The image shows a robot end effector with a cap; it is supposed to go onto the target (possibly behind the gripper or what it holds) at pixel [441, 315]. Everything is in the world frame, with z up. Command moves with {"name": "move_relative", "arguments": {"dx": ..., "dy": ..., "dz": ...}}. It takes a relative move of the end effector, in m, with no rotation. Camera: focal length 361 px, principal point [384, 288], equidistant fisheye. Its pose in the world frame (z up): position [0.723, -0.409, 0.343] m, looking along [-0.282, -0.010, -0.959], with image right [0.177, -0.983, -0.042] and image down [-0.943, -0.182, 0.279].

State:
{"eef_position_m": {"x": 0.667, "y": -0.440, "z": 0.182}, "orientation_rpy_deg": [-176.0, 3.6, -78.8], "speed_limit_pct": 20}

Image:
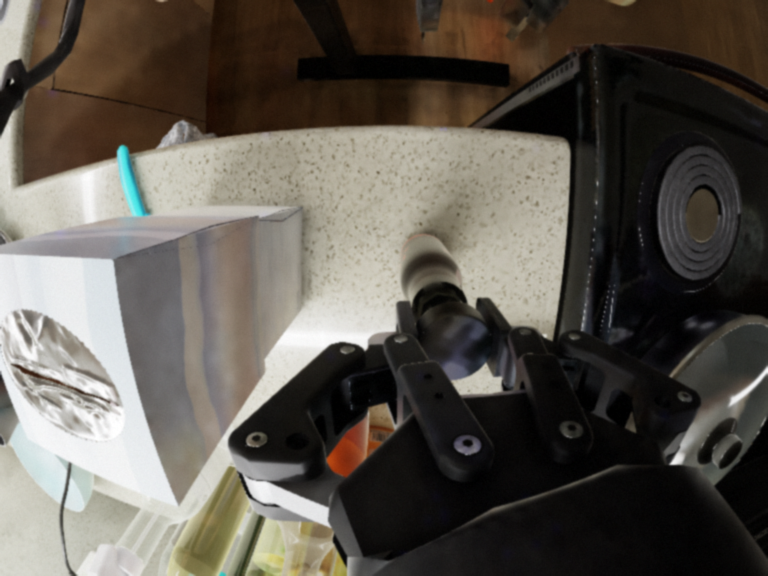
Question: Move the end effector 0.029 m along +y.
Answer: {"name": "move_relative", "arguments": {"dx": 0.000, "dy": 0.029, "dz": 0.000}}

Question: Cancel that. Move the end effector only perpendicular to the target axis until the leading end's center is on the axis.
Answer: {"name": "move_relative", "arguments": {"dx": -0.006, "dy": -0.002, "dz": 0.000}}
